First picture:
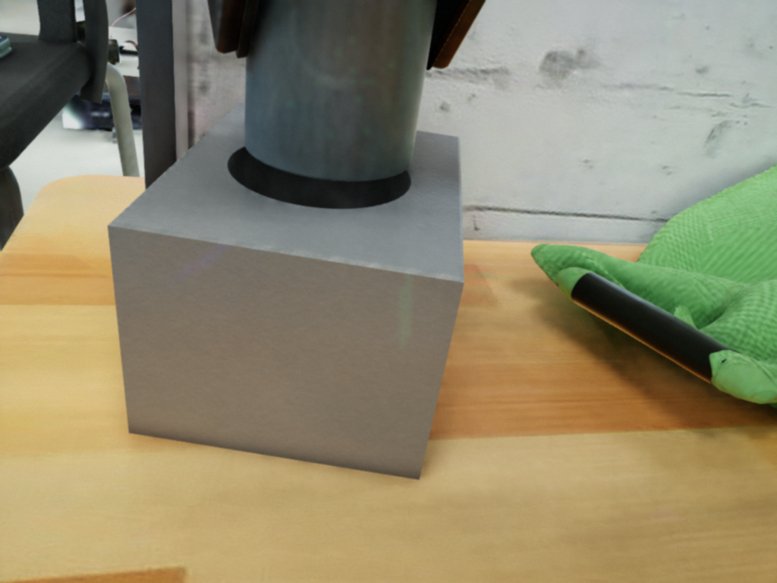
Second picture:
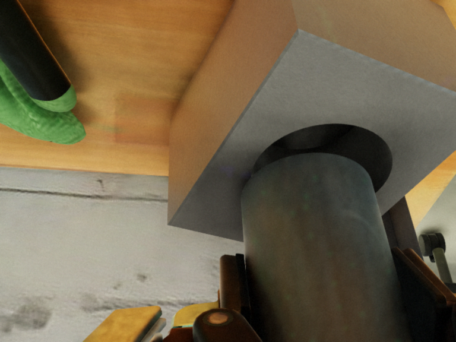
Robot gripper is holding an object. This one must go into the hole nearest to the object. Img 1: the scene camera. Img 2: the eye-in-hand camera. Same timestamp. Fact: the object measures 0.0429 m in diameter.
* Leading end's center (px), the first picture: (329, 150)
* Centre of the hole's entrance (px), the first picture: (321, 169)
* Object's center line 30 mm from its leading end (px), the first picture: (340, 26)
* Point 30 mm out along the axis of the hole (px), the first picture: (331, 42)
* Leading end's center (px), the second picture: (305, 195)
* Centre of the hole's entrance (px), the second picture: (321, 174)
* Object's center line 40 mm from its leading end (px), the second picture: (325, 308)
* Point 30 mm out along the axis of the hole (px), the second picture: (338, 254)
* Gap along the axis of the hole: 1.9 mm
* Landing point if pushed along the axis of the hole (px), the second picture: (305, 191)
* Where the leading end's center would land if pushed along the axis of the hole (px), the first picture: (328, 157)
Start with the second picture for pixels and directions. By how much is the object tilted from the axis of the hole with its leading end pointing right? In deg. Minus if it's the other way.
1
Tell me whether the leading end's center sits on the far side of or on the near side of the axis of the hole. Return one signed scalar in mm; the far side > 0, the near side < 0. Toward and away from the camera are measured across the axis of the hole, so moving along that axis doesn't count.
6.9
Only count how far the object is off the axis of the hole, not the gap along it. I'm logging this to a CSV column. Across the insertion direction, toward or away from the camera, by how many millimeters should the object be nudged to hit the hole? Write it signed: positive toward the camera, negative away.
6.9
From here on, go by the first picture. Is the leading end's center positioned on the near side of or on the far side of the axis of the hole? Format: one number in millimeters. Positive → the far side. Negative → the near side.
9.1
